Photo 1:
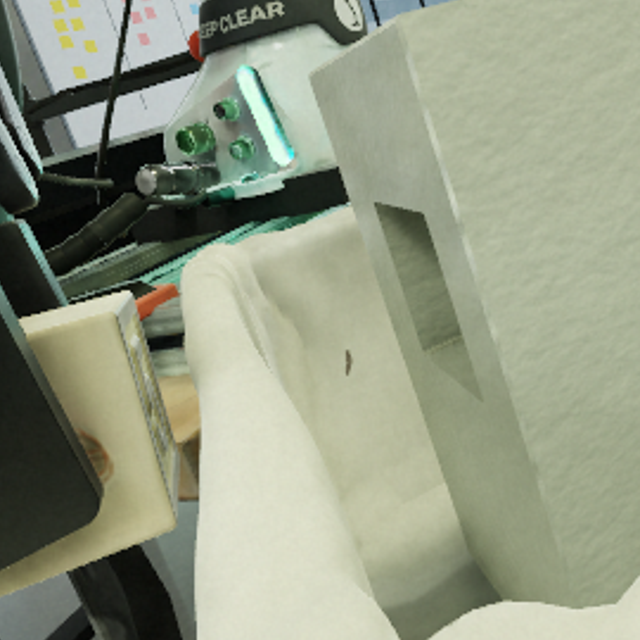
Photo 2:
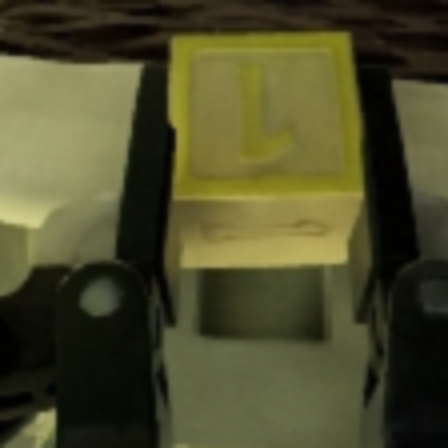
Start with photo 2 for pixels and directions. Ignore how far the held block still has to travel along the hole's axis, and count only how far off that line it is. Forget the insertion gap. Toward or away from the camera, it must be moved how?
Away from the camera

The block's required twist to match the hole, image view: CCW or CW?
CW

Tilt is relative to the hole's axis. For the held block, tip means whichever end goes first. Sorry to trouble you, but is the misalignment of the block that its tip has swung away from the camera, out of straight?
Yes

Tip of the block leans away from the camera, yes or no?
Yes

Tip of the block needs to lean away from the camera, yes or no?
No

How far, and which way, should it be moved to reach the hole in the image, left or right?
2 mm right

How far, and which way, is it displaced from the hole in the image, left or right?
2 mm left

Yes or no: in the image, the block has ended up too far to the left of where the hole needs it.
Yes
